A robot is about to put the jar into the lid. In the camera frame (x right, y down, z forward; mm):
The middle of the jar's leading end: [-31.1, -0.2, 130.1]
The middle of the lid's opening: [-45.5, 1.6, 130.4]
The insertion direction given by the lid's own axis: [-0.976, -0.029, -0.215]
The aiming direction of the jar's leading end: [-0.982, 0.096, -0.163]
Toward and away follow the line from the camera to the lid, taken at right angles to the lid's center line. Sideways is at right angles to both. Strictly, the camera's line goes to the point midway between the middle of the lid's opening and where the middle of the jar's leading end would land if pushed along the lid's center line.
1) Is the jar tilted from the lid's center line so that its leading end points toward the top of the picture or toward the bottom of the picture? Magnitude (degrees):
down, 7°
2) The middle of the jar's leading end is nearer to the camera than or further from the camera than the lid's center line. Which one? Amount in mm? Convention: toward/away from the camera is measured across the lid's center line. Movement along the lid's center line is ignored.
nearer, 3.4 mm
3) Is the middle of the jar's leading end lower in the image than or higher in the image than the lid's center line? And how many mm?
higher, 2.2 mm
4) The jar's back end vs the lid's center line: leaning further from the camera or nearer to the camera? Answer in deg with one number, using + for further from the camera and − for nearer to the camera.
-3
